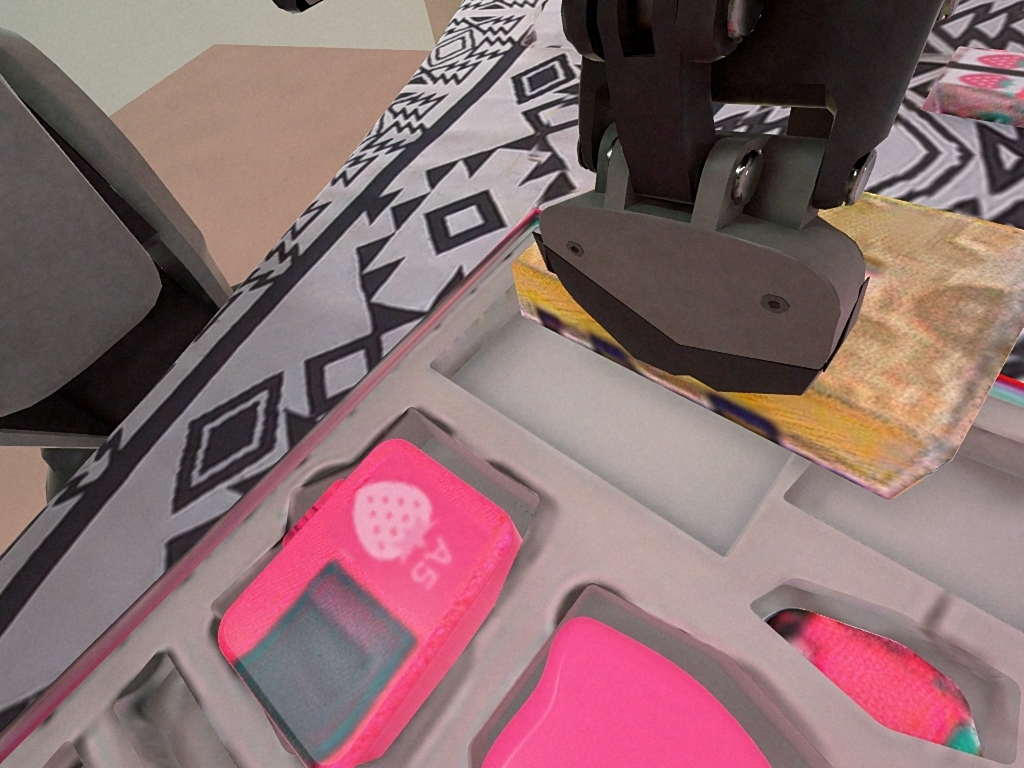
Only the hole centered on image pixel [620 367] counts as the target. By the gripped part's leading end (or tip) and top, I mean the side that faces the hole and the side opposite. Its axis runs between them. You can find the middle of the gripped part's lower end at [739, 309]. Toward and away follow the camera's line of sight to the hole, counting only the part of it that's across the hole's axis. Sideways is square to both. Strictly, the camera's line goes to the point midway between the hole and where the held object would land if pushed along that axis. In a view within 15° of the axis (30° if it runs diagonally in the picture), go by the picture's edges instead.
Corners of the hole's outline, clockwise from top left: [546, 244], [850, 368], [743, 571], [427, 366]
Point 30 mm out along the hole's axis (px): [624, 315]
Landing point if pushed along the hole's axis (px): [722, 354]
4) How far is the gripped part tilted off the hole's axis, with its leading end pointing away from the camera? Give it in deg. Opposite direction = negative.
-1.2
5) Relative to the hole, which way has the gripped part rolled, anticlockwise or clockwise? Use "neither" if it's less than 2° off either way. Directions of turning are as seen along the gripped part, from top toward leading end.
neither
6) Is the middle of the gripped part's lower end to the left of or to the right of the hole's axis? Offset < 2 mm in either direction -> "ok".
Right
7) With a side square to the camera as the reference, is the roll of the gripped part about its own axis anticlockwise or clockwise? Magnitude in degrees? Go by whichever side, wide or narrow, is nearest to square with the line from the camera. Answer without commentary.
10.9° clockwise
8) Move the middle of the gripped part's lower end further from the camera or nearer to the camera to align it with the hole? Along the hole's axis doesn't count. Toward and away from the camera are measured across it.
Nearer
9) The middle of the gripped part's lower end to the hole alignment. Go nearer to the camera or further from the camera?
Nearer
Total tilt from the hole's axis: 1.3°
